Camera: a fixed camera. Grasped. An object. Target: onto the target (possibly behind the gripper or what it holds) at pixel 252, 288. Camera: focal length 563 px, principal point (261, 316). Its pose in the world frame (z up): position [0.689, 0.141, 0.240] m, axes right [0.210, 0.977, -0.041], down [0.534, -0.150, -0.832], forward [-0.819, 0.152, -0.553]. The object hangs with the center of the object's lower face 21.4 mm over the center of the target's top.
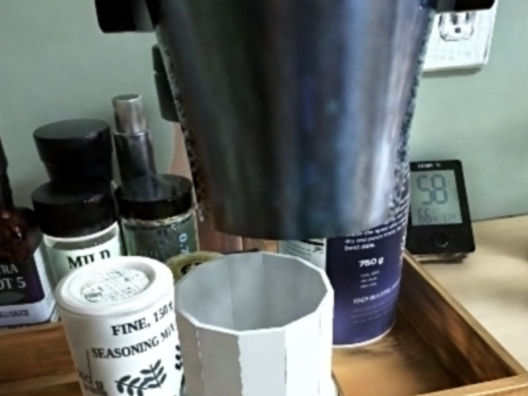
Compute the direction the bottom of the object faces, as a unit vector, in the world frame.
[0.11, -0.01, -0.99]
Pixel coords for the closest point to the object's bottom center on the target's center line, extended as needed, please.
(247, 211)
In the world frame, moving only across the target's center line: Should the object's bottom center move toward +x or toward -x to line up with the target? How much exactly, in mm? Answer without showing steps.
-x, 2 mm
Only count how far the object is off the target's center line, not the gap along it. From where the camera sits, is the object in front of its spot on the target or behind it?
behind
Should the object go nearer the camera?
Yes
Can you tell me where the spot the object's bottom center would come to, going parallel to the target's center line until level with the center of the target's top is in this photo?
(298, 284)
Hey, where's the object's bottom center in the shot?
(298, 207)
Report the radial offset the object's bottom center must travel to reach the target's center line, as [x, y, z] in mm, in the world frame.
[-1.5, -12.0, 0.0]
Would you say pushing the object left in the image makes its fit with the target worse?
No
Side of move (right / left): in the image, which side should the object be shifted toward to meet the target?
Left
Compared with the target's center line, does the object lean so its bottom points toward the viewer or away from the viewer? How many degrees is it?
toward, 6°
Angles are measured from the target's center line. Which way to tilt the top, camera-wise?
Toward the camera.
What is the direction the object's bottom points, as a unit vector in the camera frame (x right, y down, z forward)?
[0.06, 0.89, 0.46]
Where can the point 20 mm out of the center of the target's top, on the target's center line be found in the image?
(248, 216)
